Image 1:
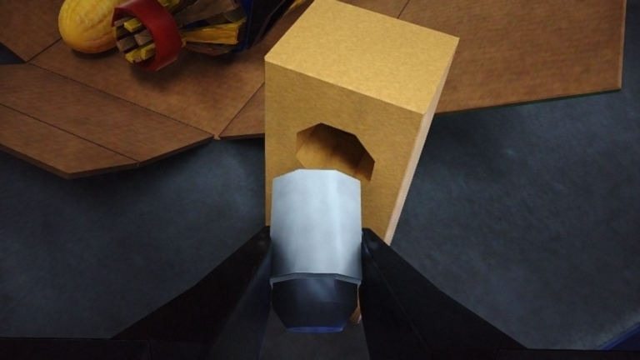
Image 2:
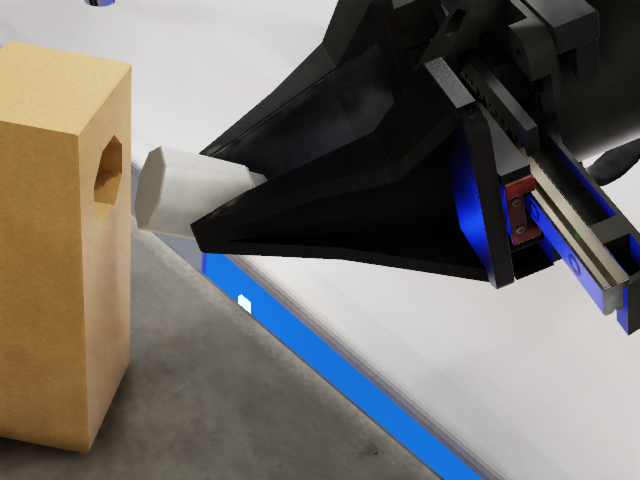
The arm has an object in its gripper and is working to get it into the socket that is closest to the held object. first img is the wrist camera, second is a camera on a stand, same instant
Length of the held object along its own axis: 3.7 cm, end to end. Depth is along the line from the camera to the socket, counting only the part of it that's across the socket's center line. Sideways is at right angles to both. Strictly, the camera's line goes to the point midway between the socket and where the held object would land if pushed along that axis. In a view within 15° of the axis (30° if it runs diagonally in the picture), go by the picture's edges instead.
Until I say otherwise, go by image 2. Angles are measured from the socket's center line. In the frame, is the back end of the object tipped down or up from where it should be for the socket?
down
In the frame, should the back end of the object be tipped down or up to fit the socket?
up
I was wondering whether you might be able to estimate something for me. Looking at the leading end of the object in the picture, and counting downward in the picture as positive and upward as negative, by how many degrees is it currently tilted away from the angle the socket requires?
-2°
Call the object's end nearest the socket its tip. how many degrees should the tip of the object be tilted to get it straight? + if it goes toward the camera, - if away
-30°
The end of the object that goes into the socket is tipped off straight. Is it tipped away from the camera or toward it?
toward
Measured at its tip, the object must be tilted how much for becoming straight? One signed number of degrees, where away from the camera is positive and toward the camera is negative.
+30°
